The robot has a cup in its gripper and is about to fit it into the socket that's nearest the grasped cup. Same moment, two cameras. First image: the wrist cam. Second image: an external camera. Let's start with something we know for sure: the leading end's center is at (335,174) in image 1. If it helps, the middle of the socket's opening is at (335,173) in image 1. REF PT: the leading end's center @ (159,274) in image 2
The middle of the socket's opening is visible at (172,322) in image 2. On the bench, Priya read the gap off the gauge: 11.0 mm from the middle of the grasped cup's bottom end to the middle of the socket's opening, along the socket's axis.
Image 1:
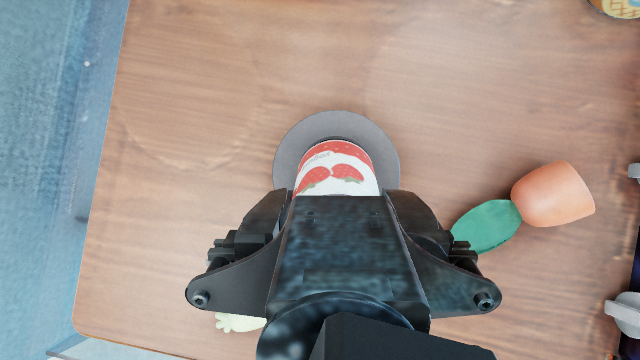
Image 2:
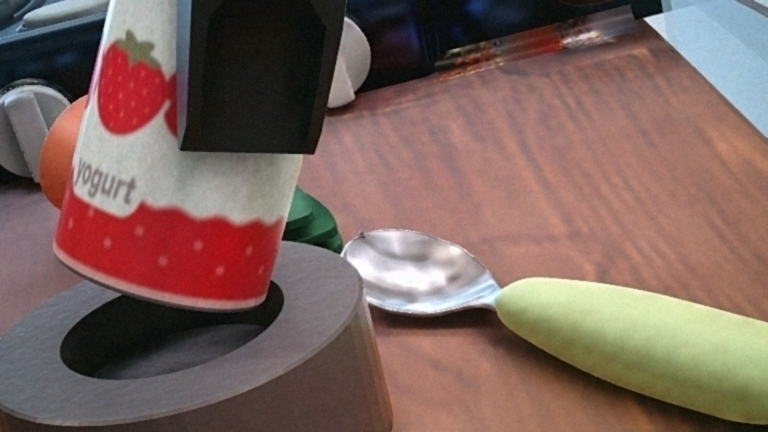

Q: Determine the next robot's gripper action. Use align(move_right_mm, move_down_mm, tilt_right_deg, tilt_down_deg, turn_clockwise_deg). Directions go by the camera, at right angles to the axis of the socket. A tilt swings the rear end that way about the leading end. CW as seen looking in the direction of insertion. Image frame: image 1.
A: align(-0.4, -0.1, -1, -29, 0)
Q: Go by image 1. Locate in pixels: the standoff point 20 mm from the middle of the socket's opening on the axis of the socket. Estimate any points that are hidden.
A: (334,173)
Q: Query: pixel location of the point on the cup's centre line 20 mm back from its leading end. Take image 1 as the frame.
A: (335,191)
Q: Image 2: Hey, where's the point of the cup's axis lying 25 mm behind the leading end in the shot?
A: (188,158)
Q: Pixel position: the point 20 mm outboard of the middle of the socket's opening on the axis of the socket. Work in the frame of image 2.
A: (148,235)
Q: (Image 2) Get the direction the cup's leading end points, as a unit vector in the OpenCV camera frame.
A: [-0.26, 0.94, 0.20]
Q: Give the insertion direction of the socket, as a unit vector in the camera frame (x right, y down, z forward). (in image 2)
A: [0.20, 0.91, 0.37]
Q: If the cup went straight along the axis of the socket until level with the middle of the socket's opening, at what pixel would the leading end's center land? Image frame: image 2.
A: (172,322)
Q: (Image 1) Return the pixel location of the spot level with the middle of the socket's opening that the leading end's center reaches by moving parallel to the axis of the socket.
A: (335,174)
